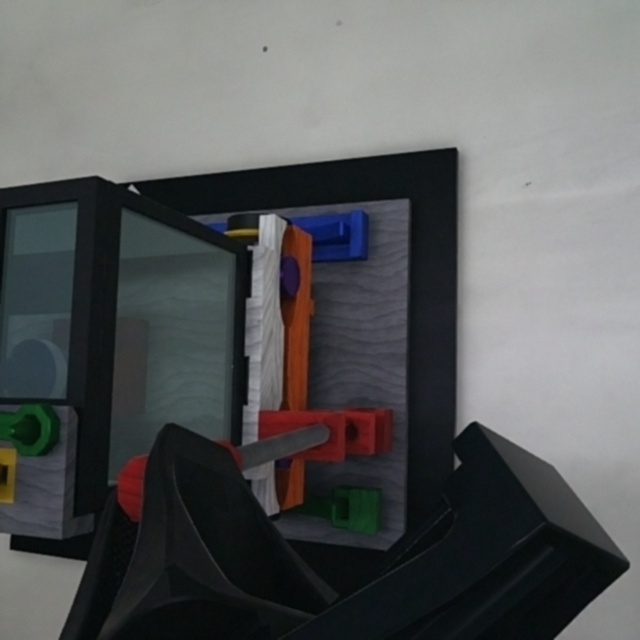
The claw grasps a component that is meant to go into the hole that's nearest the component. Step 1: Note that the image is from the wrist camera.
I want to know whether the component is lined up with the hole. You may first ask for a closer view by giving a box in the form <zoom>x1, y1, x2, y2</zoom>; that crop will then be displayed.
<zoom>290, 400, 390, 500</zoom>
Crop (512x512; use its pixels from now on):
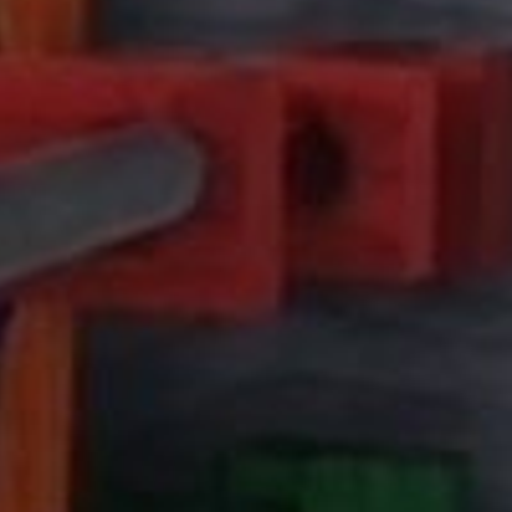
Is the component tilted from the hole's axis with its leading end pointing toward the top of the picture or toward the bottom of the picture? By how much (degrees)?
up, 4°
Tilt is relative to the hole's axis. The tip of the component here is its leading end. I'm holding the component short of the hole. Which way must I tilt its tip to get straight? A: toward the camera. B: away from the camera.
B
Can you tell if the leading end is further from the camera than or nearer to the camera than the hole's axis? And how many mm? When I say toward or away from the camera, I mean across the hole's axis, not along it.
nearer, 6.7 mm
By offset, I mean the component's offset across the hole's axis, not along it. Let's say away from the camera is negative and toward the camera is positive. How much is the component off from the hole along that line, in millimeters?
+6.7 mm
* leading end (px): [184, 160]
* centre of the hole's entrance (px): [120, 185]
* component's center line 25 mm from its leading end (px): [54, 202]
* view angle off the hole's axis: 22°
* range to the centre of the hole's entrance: 28.3 cm
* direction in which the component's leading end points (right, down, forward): [0.39, 0.03, 0.92]
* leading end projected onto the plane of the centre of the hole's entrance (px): [193, 159]
